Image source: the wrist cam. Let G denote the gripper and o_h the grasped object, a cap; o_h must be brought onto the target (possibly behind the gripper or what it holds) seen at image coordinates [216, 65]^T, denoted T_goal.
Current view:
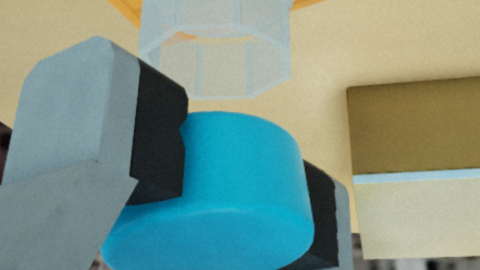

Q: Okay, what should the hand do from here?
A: Tilt the cap's tail end 6° left and 5° to the far side, pivoting on its leading end. Move the cap 2 mm right and 4 mm to the near side. Then push it straight on.
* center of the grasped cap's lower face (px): [201, 160]
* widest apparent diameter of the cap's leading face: 200 px
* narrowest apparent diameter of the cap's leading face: 94 px
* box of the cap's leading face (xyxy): [101, 107, 299, 202]
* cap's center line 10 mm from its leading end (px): [206, 220]
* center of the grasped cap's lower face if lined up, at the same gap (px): [213, 151]
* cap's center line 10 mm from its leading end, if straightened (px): [198, 222]
